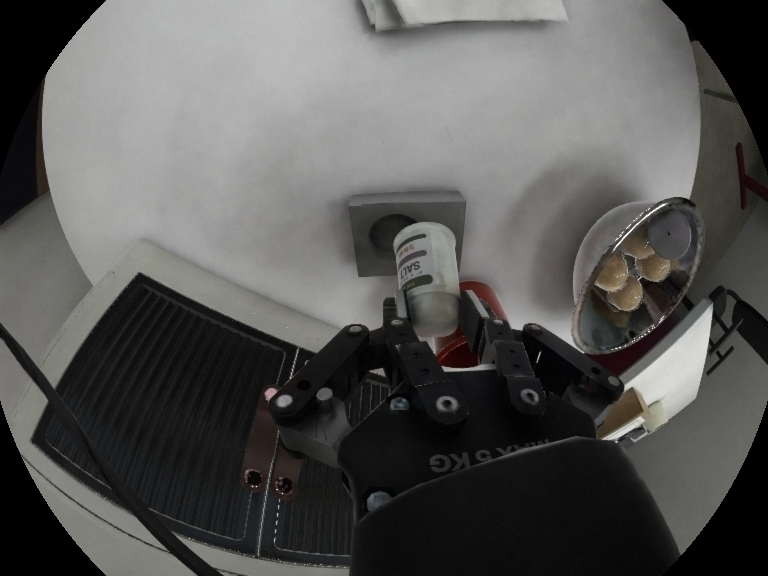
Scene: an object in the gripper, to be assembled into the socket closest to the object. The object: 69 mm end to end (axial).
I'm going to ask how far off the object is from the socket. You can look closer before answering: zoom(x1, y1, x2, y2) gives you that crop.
zoom(260, 190, 490, 420)
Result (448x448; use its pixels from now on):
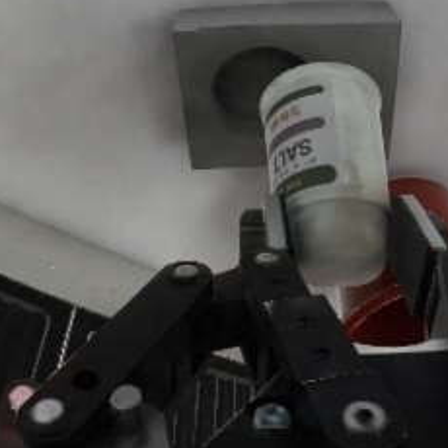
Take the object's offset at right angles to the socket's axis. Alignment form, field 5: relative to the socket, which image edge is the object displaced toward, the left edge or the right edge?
Right edge
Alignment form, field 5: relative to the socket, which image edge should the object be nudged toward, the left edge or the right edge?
Left edge
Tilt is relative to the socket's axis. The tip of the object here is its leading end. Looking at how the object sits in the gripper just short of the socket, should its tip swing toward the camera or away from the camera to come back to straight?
Its tip should swing 20° away from the camera.
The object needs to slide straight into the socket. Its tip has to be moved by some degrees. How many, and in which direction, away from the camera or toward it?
20 degrees, away from the camera.
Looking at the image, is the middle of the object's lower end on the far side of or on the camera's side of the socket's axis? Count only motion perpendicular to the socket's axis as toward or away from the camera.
camera's side
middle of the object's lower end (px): (320, 103)
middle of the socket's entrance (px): (264, 97)
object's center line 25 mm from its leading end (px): (327, 159)
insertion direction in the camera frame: [0.00, -0.62, 0.78]
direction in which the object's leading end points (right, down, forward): [-0.02, -0.86, 0.52]
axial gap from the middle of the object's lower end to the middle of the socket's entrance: 23 mm
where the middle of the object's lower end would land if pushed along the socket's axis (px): (313, 76)
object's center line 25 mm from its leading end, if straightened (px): (329, 140)
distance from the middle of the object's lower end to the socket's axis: 22 mm
